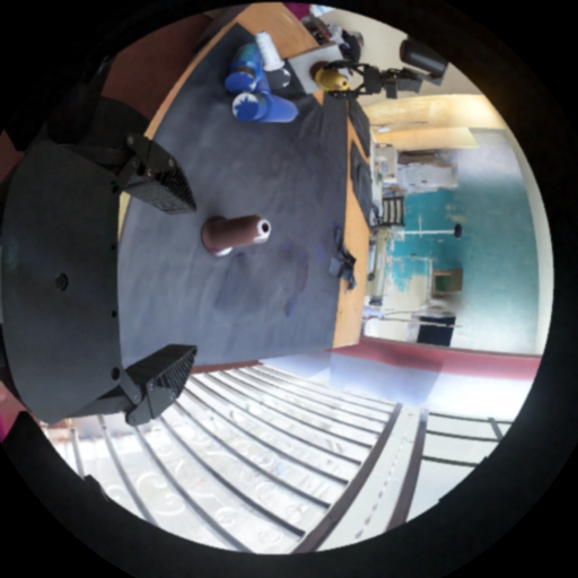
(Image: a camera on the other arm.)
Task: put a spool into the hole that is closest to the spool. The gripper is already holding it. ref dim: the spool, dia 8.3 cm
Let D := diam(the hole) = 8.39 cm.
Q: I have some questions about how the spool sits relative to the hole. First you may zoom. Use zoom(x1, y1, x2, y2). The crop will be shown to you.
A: zoom(270, 10, 390, 130)
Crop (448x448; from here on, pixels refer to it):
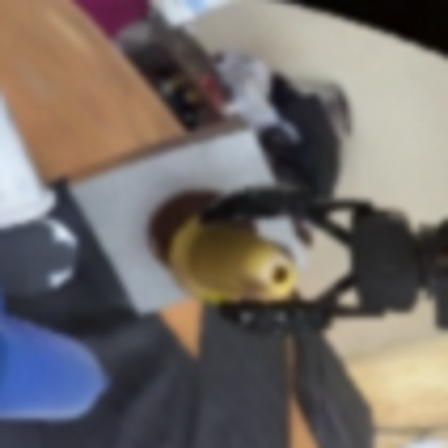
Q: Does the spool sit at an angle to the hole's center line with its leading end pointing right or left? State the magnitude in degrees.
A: left, 29 deg
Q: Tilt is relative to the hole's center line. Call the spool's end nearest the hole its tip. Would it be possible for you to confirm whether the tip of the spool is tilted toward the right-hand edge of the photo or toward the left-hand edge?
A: It is tilted toward the left-hand edge.
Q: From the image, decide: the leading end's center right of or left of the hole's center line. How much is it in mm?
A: Can't tell exactly from this view: somewhere between 0.0 mm and 15.0 mm right. I'd look again from closer, or from another side.
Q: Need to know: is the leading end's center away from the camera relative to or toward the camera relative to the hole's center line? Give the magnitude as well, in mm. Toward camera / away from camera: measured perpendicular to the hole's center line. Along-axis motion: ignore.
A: Hard to tell from this view: somewhere between 8.0 mm away and 25.0 mm away. A closer look or another angle would help.
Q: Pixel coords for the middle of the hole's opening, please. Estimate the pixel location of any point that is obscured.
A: (202, 235)
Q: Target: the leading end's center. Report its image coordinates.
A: (213, 257)
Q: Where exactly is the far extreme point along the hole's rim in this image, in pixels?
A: (215, 276)
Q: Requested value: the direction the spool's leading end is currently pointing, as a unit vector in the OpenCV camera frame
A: [-0.42, -0.78, 0.46]
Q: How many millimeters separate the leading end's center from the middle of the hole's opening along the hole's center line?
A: Can't tell exactly at this size: roughly 13 to 95 mm. A closer look would help.
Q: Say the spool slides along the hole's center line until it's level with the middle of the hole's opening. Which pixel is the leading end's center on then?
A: (209, 246)
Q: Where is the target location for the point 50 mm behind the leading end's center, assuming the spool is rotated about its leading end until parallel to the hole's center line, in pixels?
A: (218, 275)
